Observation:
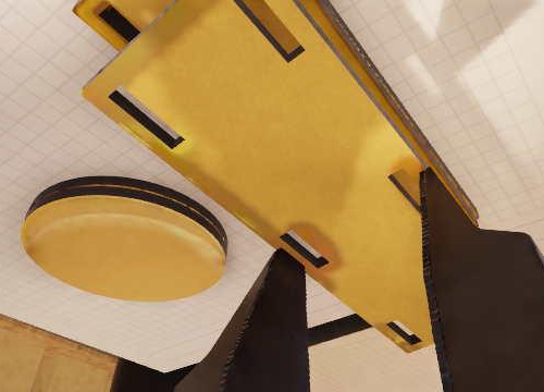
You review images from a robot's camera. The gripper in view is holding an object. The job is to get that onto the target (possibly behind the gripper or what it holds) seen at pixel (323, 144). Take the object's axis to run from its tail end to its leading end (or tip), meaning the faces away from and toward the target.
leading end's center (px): (354, 212)
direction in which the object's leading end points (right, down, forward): [-0.02, -0.67, 0.74]
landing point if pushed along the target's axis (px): (349, 156)
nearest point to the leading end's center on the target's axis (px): (326, 201)
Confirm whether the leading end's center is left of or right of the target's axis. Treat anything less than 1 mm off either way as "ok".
right
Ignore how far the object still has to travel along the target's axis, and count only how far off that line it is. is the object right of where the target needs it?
yes
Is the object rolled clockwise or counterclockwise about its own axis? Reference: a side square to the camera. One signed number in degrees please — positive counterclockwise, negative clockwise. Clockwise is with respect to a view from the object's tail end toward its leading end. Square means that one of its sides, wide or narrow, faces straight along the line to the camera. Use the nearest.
29.7
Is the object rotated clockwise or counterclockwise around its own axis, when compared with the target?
counterclockwise
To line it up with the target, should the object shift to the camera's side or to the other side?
the camera's side
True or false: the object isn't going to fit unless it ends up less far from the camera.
True
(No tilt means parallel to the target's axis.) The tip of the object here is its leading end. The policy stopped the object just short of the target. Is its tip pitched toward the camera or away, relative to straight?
Its tip is pitched away from the camera.
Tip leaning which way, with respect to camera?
Away from the camera.
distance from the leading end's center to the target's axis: 7.1 mm
